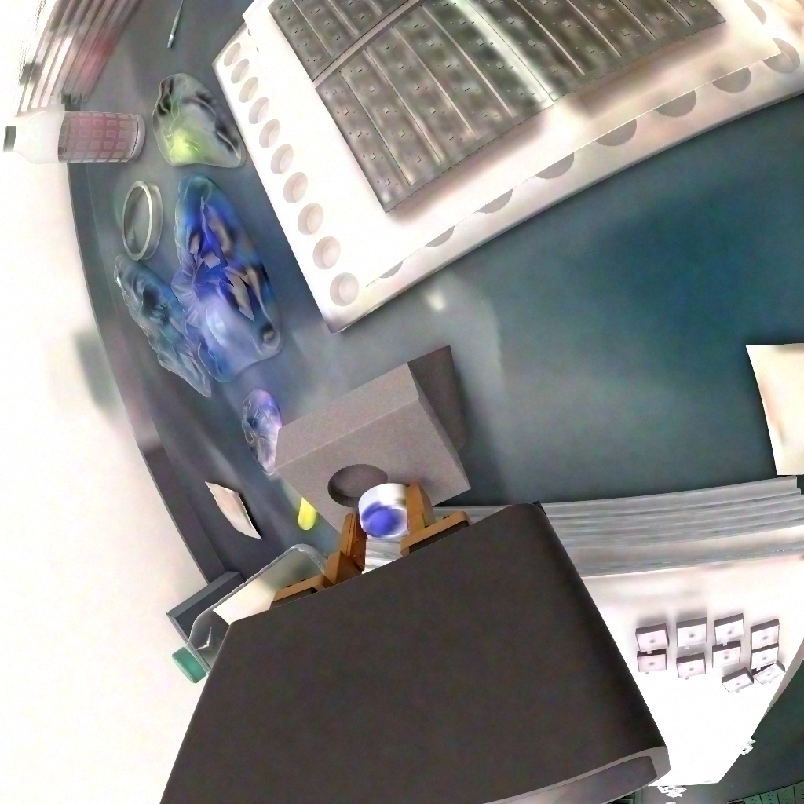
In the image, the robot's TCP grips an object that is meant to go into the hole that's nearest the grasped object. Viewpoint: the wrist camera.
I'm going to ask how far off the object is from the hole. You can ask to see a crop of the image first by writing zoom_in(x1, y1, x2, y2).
zoom_in(300, 390, 470, 560)
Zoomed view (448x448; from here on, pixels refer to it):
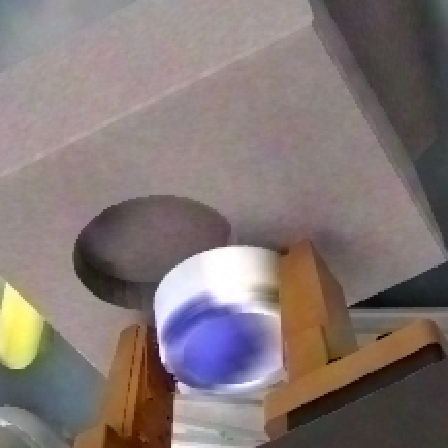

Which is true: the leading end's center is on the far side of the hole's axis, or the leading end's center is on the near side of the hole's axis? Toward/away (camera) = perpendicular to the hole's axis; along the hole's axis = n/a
far side

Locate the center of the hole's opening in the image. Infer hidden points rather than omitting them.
(155, 256)

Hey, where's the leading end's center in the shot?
(229, 298)

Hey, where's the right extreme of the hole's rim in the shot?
(238, 243)

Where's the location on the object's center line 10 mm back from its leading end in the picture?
(237, 336)

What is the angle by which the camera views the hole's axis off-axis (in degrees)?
46 deg

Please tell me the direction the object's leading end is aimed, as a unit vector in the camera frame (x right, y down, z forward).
[-0.17, -0.56, 0.81]

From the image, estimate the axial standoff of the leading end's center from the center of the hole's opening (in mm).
2.7 mm

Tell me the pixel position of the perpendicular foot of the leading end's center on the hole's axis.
(157, 266)

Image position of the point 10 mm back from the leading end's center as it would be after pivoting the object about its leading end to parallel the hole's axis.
(236, 336)

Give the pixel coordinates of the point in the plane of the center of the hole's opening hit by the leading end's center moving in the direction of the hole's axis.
(228, 288)

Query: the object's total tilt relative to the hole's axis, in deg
0 deg
